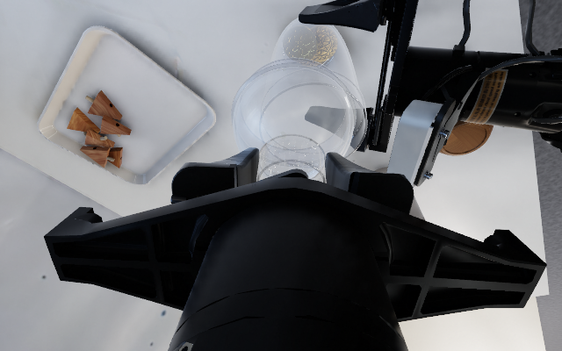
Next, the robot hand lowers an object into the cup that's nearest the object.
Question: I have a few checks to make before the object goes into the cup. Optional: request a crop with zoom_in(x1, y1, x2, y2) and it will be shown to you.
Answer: zoom_in(130, 0, 420, 290)
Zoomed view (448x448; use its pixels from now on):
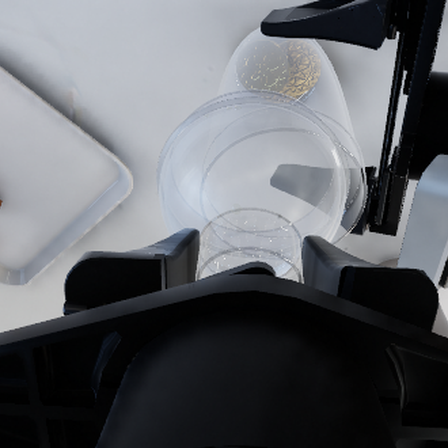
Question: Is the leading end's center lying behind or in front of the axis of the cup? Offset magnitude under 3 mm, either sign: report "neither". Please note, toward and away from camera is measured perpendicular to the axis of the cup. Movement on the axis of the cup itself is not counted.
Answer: In front
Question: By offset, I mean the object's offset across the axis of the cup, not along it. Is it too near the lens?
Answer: Yes
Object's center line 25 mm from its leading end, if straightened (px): x=251, y=203
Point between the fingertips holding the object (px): x=249, y=259
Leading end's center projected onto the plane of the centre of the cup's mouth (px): x=252, y=167
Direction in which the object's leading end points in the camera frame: [0.05, -0.72, 0.69]
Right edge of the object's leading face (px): x=337, y=168
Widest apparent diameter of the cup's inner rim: 162 px
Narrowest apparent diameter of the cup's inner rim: 126 px
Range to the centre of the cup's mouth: 23.9 cm
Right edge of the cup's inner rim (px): x=363, y=201
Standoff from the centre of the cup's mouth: 2.4 mm
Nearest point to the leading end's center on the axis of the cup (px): x=281, y=206
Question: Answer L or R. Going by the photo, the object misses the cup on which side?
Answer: L
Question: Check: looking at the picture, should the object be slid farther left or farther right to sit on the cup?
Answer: Farther right
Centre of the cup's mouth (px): x=281, y=203
